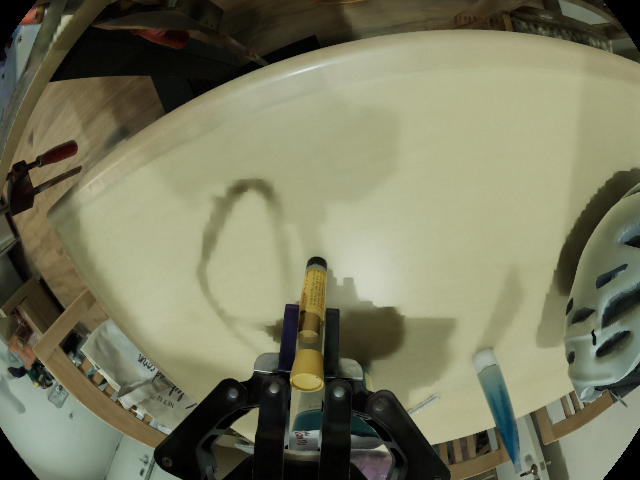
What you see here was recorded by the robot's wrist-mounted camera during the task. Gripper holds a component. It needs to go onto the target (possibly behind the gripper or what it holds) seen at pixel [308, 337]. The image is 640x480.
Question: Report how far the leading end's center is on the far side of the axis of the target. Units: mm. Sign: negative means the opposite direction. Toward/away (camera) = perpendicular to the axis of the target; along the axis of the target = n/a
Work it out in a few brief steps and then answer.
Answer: Leading end at (308,358), target at (308,337)
Gap along the axis ≈ 13.4 mm
Pushed straight on, it lands at (311,337)
Its miss has a component of 0.2 px away from the camera
Scale that way ≈ 1.15 px/mm
Offset = 0.2 / 1.15 = 0.2 mm
So: 0.2
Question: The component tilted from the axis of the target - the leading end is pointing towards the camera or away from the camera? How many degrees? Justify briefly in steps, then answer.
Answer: Leading end at (308,358)
10 mm back along its center line: (307,374)
If it were straight, that would be at (306,376)
The difference has a component of 1.2 px towards the camera
At about 1.01 px/mm, that's 1.2 / 1.01 = 1.2 mm
Its rear end leans asin(1.2 / 10) = 7° that way, so its leading end points away from the camera
So: Away, 7°
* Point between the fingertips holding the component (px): (312,314)
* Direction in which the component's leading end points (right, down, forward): [0.03, -0.40, 0.92]
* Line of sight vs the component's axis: 50°
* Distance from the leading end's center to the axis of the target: 1.6 mm
